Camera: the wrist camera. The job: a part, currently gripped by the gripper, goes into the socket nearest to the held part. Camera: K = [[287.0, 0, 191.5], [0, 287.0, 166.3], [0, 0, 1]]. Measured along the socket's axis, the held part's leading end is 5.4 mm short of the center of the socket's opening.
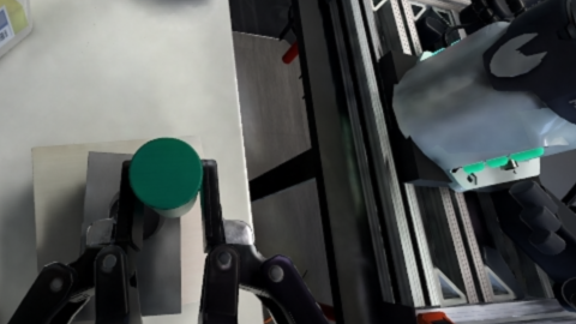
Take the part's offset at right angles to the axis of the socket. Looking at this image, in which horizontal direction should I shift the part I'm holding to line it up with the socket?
To the left.

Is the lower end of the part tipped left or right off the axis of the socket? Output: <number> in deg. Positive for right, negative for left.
13

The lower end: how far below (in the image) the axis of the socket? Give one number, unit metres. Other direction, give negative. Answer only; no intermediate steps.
-0.0111

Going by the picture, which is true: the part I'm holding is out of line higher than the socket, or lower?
higher

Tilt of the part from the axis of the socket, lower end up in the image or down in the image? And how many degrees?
up, 4°

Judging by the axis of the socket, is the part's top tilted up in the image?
no

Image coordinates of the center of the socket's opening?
[137, 211]

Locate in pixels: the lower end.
[172, 193]

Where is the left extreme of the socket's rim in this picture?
[108, 210]

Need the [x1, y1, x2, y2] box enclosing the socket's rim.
[108, 184, 165, 241]

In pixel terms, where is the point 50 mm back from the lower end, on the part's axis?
[167, 177]

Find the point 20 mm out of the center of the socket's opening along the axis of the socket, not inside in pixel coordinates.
[140, 206]

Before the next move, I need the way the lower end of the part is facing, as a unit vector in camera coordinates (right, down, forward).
[-0.02, 0.23, 0.97]

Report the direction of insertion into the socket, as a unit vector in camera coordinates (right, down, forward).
[-0.25, 0.28, 0.93]

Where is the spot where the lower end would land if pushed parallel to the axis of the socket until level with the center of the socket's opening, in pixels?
[171, 194]

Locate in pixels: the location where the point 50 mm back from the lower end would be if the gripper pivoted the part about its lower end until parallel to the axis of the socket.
[194, 171]

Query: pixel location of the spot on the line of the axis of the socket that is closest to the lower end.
[138, 210]
